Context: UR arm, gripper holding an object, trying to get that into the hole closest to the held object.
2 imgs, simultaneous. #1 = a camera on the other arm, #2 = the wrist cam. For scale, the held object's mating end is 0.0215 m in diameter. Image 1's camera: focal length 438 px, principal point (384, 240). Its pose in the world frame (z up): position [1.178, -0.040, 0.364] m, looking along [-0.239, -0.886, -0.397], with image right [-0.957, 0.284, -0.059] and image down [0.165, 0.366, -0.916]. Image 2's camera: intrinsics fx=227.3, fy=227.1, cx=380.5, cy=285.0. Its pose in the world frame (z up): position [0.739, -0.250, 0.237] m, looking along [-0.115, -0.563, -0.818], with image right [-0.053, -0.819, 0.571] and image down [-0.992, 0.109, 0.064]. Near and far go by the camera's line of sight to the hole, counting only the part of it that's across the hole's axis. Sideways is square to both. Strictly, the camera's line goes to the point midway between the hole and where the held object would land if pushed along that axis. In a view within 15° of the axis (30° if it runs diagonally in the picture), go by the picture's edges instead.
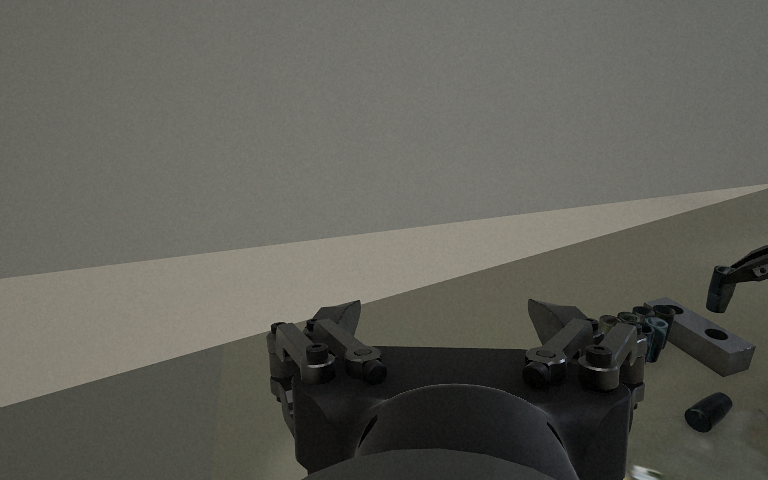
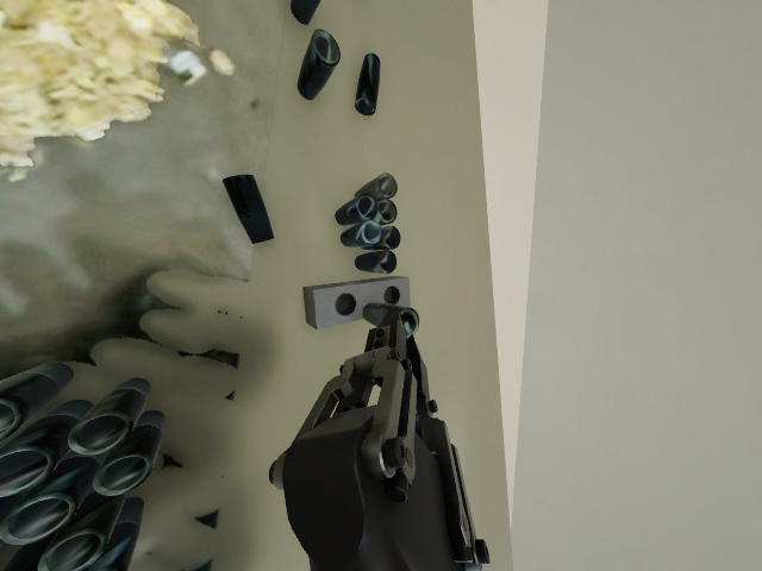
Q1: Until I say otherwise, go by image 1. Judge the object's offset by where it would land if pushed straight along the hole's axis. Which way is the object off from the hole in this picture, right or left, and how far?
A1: Left, 7.4 mm
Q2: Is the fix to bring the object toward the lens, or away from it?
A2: Toward the lens, 11.7 mm.
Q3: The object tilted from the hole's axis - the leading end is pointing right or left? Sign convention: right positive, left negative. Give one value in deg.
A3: -1
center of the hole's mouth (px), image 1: (716, 334)
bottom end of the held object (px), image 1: (715, 308)
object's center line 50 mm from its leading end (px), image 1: (726, 271)
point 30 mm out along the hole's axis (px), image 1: (722, 312)
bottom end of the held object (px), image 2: (371, 312)
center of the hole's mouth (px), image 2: (346, 304)
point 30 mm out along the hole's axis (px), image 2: (361, 308)
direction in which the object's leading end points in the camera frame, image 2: [-0.56, -0.06, 0.83]
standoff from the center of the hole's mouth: 26.4 mm
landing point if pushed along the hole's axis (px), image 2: (357, 308)
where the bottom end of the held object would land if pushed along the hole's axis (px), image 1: (710, 327)
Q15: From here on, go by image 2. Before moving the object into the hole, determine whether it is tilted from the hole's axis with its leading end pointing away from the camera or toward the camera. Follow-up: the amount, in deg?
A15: away, 1 degree
